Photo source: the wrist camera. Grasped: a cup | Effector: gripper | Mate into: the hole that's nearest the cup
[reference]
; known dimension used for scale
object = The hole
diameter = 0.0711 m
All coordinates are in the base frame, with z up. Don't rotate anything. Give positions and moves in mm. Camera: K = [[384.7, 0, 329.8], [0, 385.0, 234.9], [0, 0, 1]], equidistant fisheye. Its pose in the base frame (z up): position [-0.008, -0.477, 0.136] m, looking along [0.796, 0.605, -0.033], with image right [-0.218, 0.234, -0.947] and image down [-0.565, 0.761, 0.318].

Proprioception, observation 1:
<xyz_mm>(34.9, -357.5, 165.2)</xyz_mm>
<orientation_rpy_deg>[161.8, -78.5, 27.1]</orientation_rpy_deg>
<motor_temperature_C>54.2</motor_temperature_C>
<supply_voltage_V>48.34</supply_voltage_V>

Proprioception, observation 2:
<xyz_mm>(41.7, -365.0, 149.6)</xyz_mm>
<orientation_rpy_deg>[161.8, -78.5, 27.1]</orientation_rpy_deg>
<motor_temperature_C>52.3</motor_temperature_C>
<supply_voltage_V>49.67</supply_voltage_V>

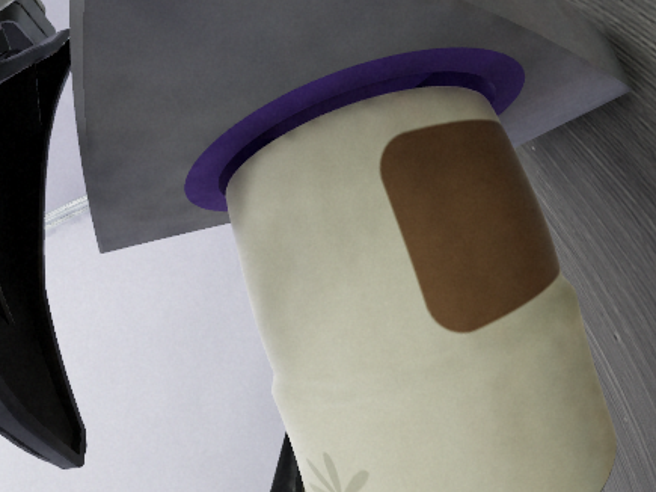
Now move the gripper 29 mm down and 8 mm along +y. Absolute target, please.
(41.7, -357.0, 120.6)
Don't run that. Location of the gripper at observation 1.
(34.9, -357.5, 165.2)
